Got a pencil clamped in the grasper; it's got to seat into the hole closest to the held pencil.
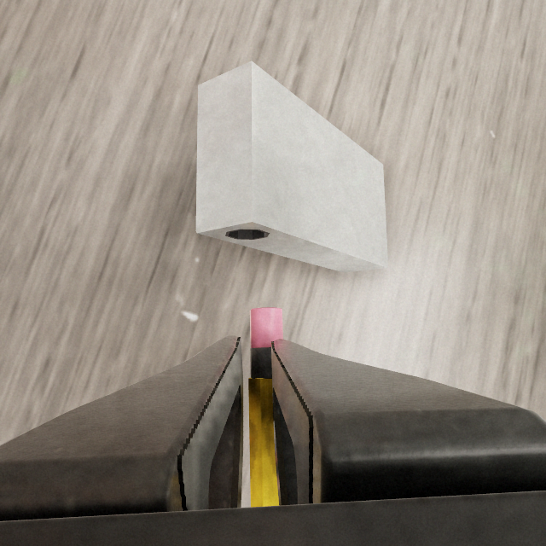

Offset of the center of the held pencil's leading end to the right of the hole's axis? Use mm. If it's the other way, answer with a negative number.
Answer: 4.2

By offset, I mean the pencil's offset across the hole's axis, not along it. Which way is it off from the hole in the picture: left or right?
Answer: Right

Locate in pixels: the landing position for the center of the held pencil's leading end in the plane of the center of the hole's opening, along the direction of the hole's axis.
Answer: (265, 242)

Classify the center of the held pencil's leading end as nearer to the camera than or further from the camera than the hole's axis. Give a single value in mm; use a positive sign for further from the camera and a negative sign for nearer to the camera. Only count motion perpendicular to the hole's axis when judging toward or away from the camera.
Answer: 7.9

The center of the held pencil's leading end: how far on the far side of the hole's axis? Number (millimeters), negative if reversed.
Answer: 7.9

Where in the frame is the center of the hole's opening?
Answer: (247, 234)

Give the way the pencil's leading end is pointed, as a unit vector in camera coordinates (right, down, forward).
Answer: [-0.03, -0.98, 0.17]

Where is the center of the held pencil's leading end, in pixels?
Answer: (265, 308)
